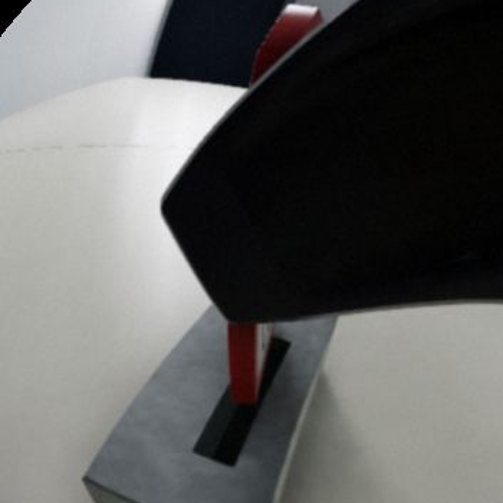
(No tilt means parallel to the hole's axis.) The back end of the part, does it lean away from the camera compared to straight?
Yes

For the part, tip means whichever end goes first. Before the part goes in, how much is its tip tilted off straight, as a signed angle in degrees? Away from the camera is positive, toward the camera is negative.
-2.1°

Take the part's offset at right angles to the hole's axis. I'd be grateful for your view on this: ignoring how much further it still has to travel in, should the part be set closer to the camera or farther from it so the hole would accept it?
closer

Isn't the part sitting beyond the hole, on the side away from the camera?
Yes

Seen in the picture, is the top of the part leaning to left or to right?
left

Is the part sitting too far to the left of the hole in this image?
No

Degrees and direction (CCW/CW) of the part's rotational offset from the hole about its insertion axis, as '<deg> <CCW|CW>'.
10.6 CCW
